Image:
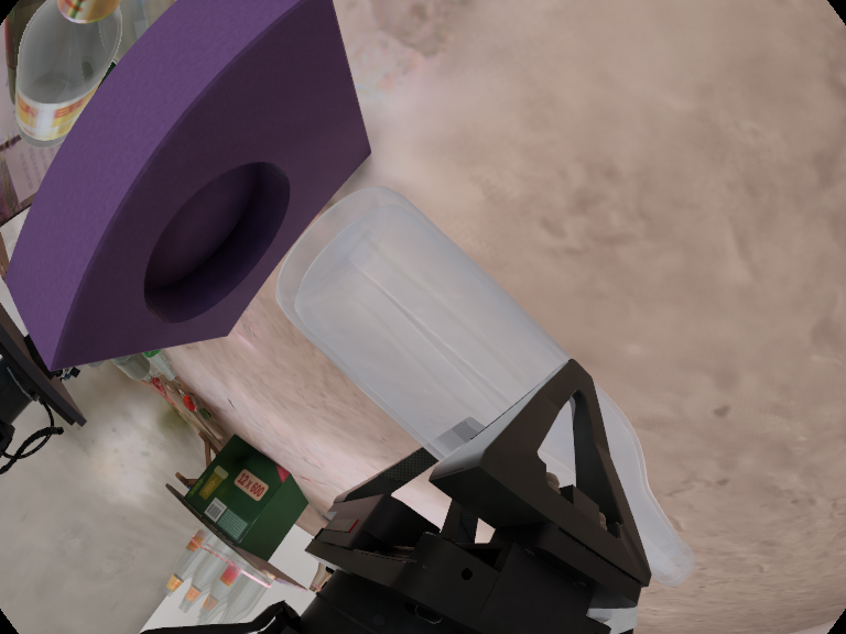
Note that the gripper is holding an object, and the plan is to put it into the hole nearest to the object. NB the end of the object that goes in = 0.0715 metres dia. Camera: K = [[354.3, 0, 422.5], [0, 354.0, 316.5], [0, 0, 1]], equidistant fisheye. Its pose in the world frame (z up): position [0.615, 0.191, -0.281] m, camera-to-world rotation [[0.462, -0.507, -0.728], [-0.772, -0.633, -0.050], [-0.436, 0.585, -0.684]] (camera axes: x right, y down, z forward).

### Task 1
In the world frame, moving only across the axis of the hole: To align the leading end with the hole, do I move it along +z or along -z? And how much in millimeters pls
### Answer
40.5 mm +z

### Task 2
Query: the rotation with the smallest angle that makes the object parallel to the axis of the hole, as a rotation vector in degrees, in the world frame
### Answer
[6, 0, 0]

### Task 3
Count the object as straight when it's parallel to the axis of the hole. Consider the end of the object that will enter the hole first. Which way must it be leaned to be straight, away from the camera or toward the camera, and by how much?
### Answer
Toward the camera, 4°

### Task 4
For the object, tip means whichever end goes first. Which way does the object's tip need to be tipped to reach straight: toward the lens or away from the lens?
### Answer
Toward the lens, by 4°.

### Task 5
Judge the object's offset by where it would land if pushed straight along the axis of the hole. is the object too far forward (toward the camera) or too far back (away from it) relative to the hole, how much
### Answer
too far back, 27.5 mm

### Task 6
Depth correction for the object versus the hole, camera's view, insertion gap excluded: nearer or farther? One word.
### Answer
nearer

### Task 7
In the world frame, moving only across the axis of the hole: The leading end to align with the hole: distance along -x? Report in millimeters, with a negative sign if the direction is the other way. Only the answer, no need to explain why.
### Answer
-3.7

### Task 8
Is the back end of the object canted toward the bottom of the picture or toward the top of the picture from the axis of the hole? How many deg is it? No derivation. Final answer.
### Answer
5° down

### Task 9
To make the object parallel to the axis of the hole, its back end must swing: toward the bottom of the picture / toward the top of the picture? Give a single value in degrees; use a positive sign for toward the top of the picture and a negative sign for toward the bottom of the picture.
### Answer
5

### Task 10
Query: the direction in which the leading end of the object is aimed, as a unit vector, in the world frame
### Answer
[0.00, 0.99, -0.10]

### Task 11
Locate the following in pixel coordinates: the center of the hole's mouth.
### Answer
(222, 247)

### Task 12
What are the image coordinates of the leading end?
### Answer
(332, 244)

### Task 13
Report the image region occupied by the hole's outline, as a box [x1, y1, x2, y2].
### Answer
[143, 162, 290, 322]

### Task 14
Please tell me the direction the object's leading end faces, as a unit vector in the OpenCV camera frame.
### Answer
[-0.72, -0.69, 0.02]

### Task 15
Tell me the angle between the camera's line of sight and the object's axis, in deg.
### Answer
70

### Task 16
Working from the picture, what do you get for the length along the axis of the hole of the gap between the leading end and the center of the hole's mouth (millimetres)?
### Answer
25.8

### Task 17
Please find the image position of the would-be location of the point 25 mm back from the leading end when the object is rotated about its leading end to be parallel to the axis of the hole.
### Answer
(376, 280)

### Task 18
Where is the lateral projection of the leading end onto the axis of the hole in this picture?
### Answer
(268, 290)

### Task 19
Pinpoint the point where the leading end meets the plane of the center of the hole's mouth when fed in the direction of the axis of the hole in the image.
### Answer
(291, 210)
